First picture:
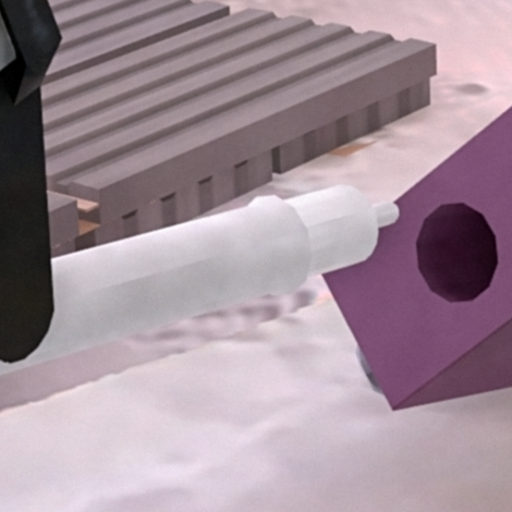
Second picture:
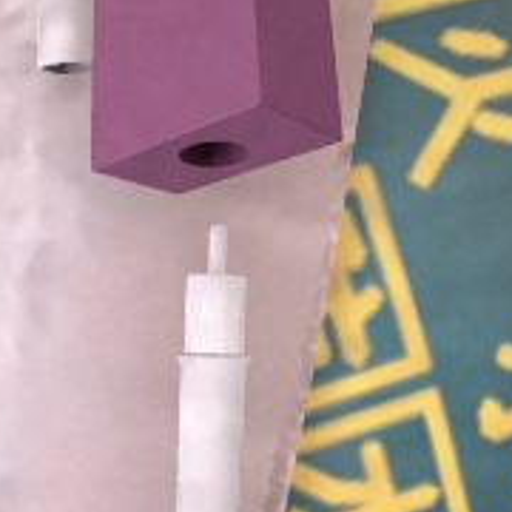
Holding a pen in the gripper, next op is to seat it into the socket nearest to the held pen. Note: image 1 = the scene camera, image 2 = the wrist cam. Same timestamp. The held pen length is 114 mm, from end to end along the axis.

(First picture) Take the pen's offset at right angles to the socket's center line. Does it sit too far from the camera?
No.
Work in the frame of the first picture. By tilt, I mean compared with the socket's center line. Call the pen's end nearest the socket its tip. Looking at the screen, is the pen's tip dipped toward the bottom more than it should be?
No
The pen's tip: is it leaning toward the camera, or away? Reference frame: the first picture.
toward
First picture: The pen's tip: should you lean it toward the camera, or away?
away
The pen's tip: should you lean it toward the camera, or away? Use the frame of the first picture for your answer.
away
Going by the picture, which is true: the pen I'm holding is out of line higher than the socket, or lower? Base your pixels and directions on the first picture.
higher
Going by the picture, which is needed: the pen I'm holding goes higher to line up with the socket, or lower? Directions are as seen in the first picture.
lower
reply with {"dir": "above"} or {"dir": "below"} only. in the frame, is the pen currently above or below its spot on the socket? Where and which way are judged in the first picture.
{"dir": "above"}
